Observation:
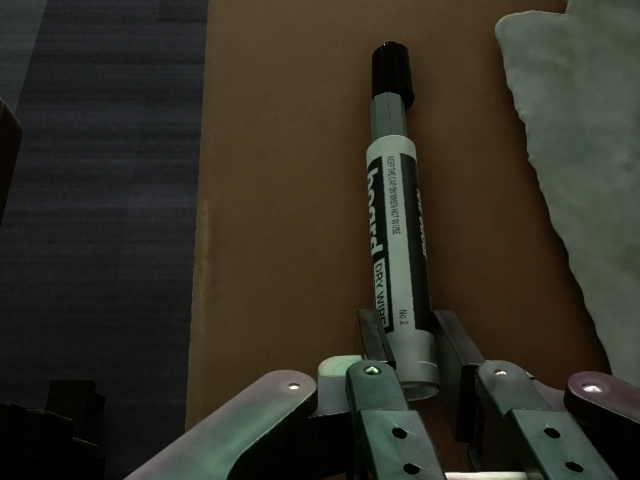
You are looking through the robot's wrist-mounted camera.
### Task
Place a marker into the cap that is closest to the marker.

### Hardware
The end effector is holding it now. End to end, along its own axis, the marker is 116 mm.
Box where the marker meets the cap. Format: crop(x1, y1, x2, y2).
crop(280, 50, 450, 220)
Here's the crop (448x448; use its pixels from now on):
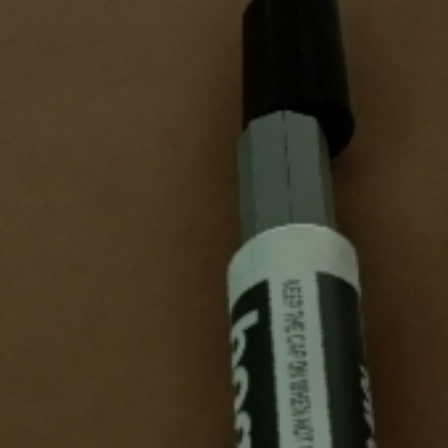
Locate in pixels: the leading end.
[281, 143]
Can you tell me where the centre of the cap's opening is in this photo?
[298, 135]
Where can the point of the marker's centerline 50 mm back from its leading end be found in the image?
[303, 411]
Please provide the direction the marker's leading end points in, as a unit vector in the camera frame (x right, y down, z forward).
[0.01, -0.85, 0.53]
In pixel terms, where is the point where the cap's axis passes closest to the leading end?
[300, 157]
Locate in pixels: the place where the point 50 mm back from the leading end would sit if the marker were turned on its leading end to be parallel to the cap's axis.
[299, 429]
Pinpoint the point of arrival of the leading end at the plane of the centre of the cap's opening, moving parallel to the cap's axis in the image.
[280, 121]
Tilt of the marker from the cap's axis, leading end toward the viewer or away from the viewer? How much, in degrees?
away, 5.2 deg
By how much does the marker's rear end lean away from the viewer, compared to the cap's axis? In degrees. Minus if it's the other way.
-5.2
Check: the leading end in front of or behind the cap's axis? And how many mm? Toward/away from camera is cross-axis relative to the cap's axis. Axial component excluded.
in front, 4 mm
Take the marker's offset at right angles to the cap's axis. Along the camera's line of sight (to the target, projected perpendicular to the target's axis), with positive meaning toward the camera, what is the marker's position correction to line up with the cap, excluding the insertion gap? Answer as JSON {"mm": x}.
{"mm": -4}
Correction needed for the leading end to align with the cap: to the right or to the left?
right
